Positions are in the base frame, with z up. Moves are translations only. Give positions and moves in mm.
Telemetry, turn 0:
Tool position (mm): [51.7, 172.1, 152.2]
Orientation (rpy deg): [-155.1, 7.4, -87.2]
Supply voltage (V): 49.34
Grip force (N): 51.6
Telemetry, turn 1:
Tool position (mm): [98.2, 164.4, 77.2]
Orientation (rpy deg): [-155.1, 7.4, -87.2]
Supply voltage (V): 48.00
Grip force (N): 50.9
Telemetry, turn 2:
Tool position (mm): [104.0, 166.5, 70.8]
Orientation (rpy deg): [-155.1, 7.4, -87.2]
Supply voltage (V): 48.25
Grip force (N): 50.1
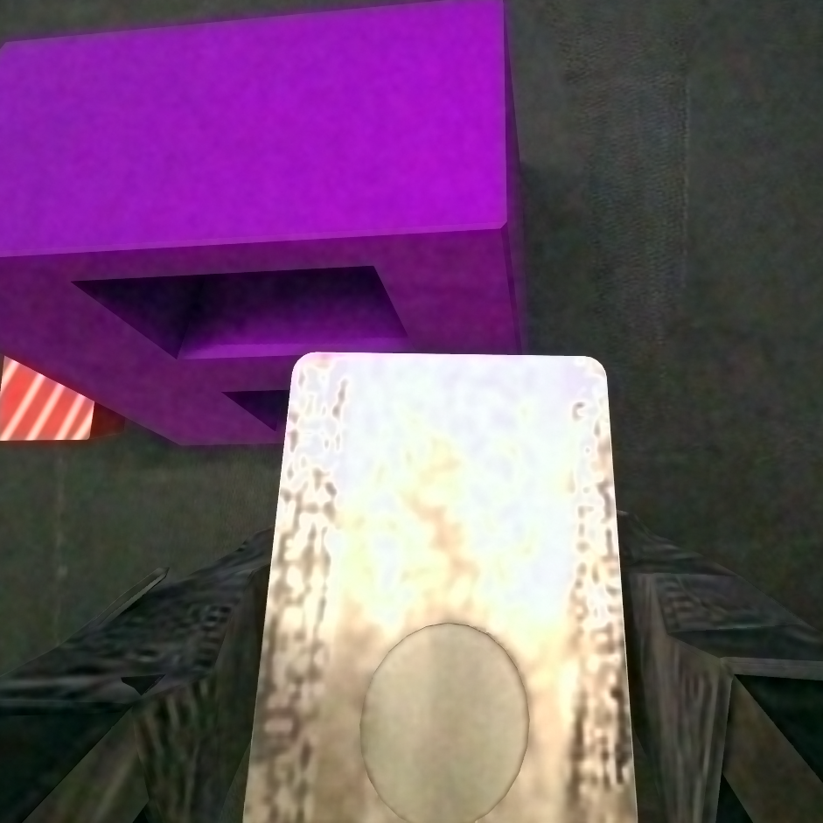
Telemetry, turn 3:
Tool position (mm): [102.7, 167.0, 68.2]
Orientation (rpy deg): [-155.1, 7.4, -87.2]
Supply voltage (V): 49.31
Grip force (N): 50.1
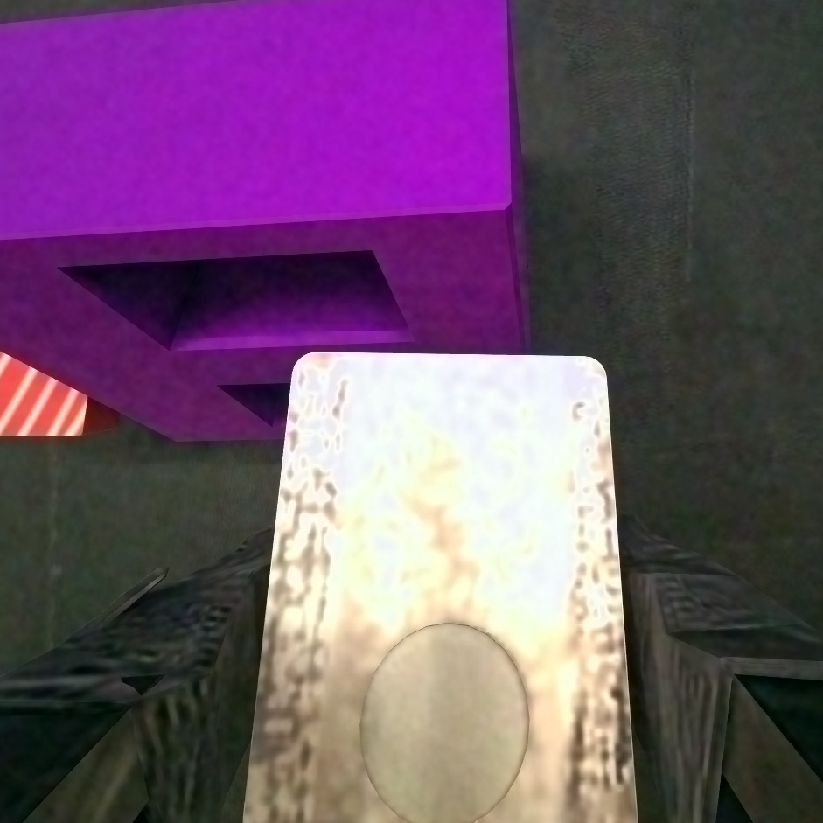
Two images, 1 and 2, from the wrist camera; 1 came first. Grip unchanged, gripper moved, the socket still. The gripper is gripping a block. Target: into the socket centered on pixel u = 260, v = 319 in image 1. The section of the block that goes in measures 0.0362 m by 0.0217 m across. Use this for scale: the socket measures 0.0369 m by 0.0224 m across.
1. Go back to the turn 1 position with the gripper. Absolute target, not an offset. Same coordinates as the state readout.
[98.2, 164.4, 77.2]
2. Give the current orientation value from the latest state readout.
[-155.1, 7.4, -87.2]
